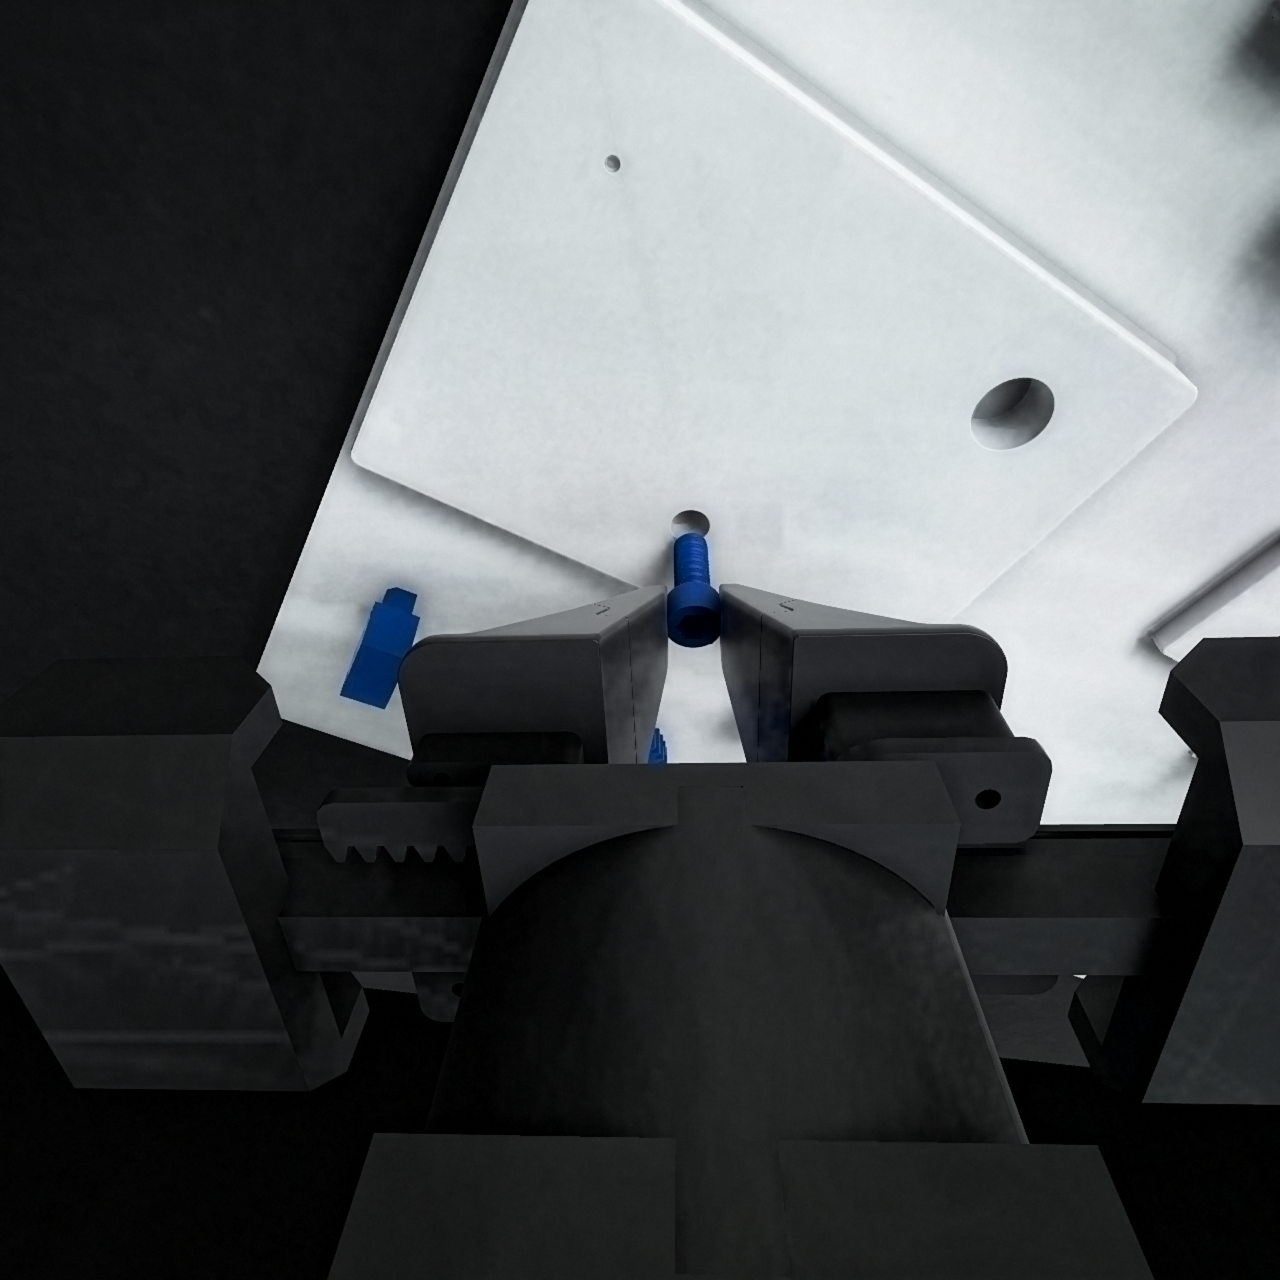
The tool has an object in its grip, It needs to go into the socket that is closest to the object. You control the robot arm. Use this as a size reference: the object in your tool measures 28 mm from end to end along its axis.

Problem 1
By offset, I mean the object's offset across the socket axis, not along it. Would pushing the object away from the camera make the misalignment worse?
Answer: Yes
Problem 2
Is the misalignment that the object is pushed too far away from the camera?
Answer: Yes
